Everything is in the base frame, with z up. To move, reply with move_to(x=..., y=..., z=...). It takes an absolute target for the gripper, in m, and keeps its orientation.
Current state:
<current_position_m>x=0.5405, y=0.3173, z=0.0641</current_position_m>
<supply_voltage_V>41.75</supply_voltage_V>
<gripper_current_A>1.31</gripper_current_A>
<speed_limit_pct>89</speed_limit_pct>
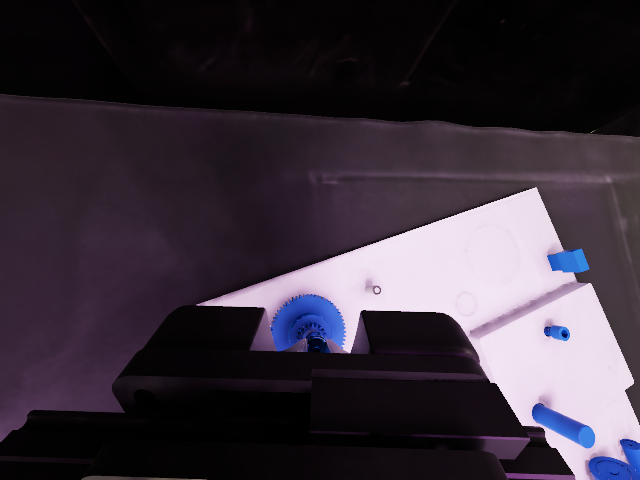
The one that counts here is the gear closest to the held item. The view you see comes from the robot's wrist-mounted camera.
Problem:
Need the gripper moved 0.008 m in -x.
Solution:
move_to(x=0.5325, y=0.3173, z=0.0641)
